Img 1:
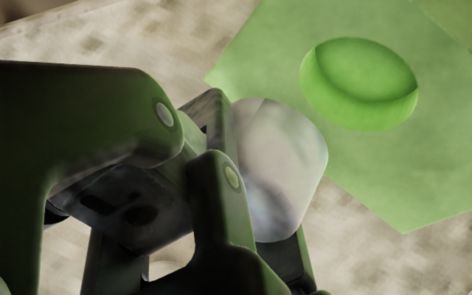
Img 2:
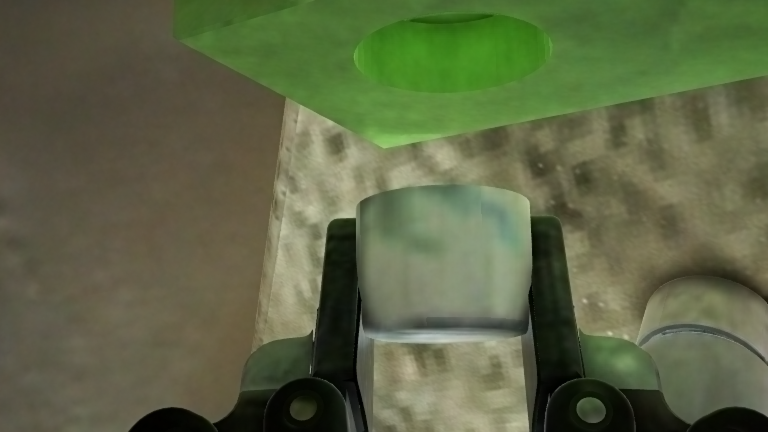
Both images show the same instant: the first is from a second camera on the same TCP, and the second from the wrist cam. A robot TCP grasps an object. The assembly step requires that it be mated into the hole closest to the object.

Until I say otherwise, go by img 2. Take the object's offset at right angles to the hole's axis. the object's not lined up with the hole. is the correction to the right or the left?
to the right
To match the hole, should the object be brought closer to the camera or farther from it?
Closer
